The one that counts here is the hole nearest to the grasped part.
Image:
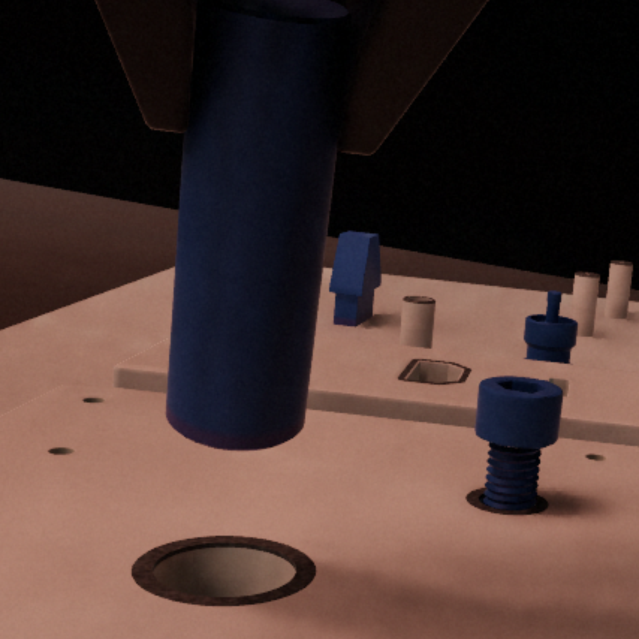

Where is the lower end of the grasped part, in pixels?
(235,418)
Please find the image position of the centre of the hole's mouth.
(225,568)
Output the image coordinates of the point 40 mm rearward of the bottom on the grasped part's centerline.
(268,87)
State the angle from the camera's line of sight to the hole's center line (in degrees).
67.2 degrees
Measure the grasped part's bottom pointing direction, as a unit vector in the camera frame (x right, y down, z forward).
[-0.19, 0.90, 0.40]
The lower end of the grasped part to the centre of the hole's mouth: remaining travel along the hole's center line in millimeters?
19.9 mm
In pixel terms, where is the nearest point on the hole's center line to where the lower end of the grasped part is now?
(233,413)
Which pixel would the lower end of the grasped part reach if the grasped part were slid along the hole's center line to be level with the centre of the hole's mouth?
(227,575)
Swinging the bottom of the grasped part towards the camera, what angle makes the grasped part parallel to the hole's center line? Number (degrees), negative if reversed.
+13.3
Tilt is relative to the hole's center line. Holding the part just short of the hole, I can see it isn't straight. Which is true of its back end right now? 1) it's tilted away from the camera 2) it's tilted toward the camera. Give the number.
2
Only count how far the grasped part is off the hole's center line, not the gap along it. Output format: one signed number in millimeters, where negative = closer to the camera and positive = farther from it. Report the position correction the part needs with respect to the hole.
2.3
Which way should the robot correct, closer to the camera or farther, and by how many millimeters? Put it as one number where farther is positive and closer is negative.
+2.3 mm
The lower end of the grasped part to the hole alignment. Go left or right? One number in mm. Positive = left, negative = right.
+0.3
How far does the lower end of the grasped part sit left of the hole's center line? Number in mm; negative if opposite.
-0.3
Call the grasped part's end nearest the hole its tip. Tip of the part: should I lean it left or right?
Right.
